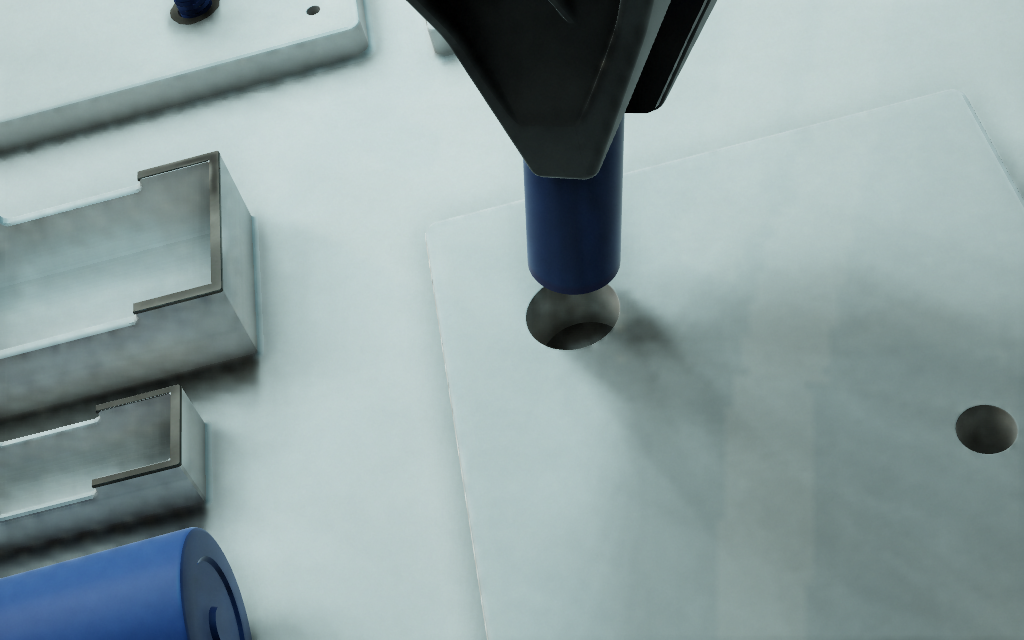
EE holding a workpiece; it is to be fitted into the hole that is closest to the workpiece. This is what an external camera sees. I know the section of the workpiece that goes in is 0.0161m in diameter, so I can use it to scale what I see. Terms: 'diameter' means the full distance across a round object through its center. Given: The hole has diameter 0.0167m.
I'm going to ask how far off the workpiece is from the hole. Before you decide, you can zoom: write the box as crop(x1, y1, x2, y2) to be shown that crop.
crop(480, 200, 720, 440)
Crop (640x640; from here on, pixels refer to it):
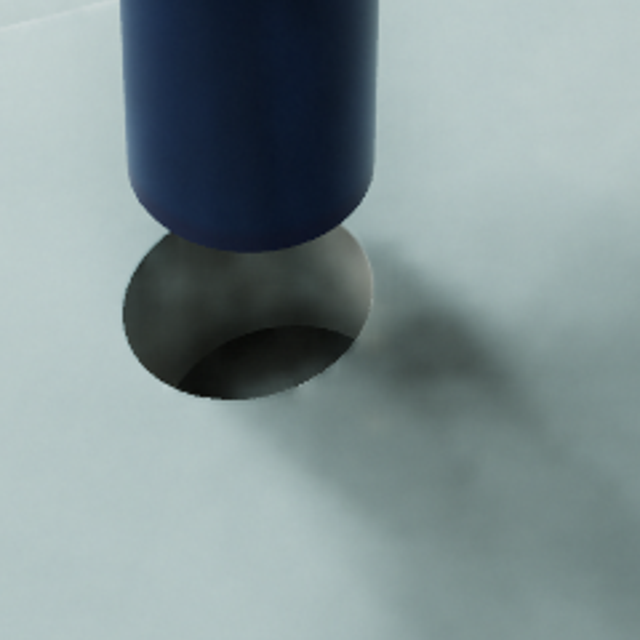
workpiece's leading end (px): (250, 164)
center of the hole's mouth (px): (247, 297)
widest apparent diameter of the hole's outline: 251 px
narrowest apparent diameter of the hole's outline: 191 px
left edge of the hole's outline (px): (125, 330)
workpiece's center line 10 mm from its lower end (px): (249, 56)
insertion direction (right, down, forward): [0.20, 0.62, 0.76]
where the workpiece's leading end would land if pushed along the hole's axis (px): (278, 272)
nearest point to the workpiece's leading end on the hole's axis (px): (217, 190)

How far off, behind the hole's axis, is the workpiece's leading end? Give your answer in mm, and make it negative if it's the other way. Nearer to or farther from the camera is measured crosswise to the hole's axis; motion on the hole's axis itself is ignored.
+1.4

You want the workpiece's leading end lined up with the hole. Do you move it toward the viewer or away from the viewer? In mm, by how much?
toward, 1.4 mm
